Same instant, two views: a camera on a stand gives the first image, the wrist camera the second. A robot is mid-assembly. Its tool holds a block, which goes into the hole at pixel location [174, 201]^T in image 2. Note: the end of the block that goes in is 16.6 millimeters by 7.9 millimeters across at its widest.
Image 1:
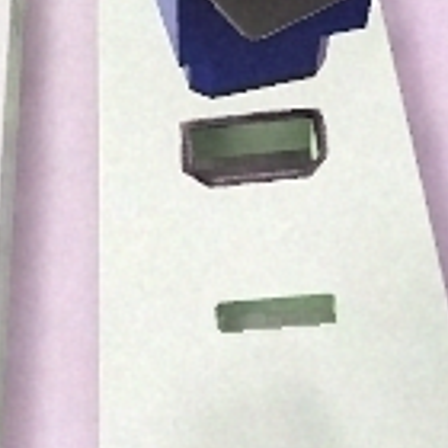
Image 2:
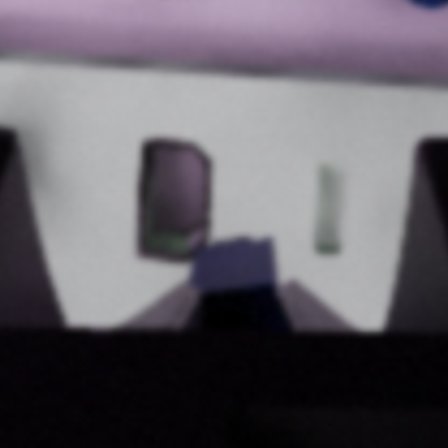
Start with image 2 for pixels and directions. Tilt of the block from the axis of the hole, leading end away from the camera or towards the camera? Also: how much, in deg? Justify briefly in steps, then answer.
If it were straight, the block would be seen about 25° from end-on
It's seen about 21° from end-on
Its rear end leans 25 - 21 = 4° towards the camera, so its leading end points away from the camera
Final answer: 4° away
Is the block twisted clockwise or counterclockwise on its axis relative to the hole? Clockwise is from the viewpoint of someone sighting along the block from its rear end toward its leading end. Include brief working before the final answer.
Across its leading end, its midline runs from (219, 296) to (269, 289)
Matched to the hole, that would run from (219, 290) to (269, 294)
So it's rolled about 11° counterclockwise
Final answer: Counterclockwise
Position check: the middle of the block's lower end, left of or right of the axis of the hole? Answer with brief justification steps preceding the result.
Leading end at (244, 292), hole at (174, 201)
Gap along the axis ≈ 33.9 mm
Pushed straight in, it lands at (246, 208)
Its miss has a component of 71.9 px right
Scale that way ≈ 5.27 px/mm
Offset = 71.9 / 5.27 = 13.6 mm
Final answer: Right
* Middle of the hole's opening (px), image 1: (253, 147)
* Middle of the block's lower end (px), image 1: (253, 63)
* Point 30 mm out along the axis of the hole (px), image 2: (160, 272)
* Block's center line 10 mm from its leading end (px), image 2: (243, 319)
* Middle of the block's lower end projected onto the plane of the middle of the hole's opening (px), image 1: (259, 219)
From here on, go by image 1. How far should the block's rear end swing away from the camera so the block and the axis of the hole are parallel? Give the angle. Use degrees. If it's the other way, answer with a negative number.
0
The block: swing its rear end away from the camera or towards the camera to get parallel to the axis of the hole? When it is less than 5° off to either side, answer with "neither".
neither
